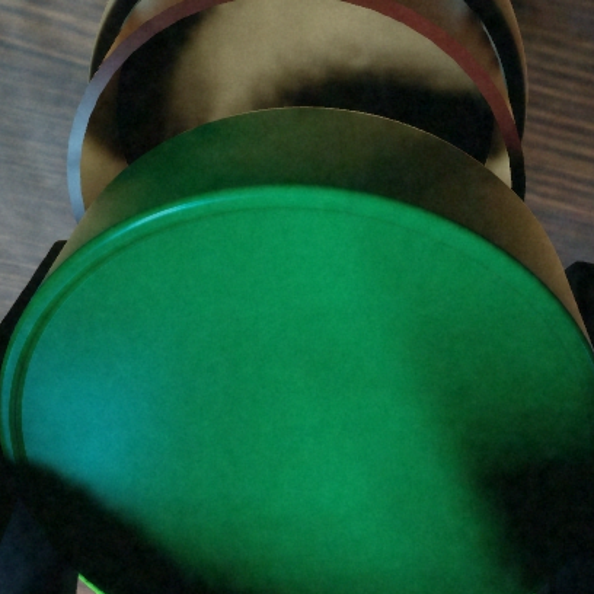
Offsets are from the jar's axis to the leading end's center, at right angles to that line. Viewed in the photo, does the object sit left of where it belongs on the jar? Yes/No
No
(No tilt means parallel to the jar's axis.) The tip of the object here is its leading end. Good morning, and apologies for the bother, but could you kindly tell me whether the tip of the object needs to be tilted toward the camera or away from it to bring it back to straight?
Toward
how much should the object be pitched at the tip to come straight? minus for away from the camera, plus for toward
+9°
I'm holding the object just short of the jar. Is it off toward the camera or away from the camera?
It's off away from the camera.
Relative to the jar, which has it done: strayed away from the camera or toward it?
away
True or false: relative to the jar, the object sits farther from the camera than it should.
True
